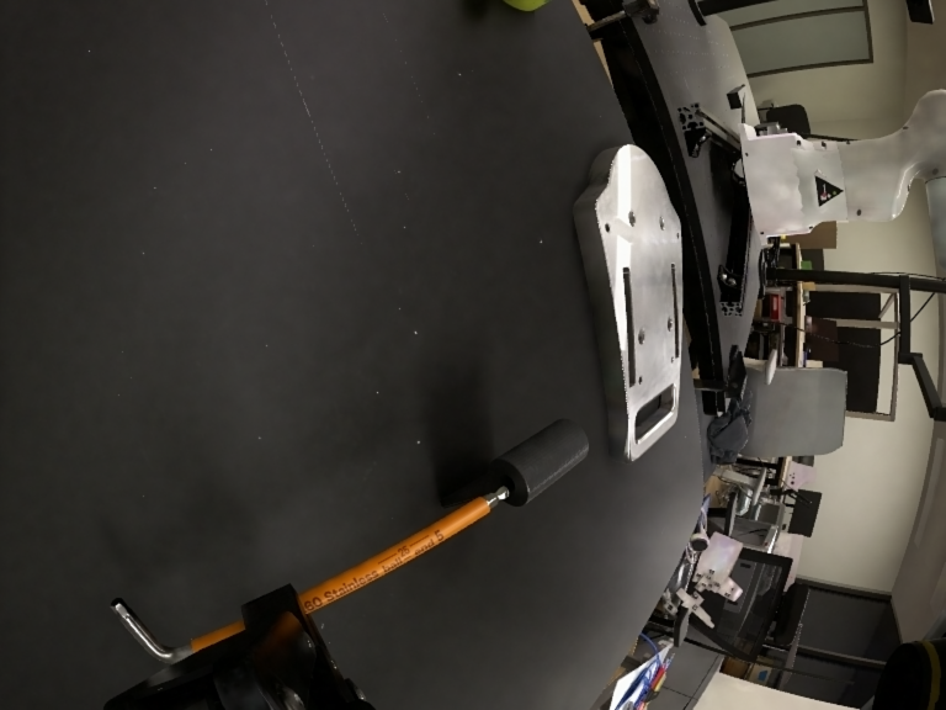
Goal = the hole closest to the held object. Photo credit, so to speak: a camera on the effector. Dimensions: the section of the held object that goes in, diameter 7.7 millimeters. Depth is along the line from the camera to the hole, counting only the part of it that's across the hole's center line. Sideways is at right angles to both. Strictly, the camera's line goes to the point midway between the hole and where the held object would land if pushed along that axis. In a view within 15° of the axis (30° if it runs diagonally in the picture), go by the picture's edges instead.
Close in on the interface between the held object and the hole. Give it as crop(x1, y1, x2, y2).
crop(430, 420, 560, 550)
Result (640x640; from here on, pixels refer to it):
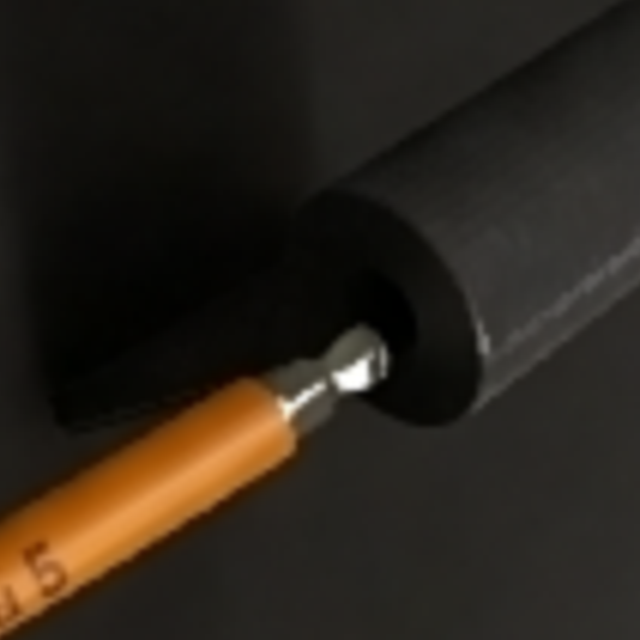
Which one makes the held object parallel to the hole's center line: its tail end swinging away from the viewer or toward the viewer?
Toward
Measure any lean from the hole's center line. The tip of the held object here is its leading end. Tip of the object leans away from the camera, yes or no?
No
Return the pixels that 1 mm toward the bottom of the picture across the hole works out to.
11.4
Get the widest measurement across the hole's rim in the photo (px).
100
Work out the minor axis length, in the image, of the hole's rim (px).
58
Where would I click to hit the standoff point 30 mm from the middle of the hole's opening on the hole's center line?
(118,483)
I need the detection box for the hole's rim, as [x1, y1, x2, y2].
[343, 267, 417, 355]
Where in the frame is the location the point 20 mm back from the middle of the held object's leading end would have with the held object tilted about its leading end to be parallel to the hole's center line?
(205,460)
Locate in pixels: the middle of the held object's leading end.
(375,345)
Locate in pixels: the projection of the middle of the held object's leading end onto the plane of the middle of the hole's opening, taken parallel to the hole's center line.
(394,333)
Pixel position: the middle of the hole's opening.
(380,311)
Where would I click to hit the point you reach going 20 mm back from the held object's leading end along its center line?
(188,464)
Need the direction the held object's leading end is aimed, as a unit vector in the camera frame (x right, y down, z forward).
[0.80, -0.34, 0.50]
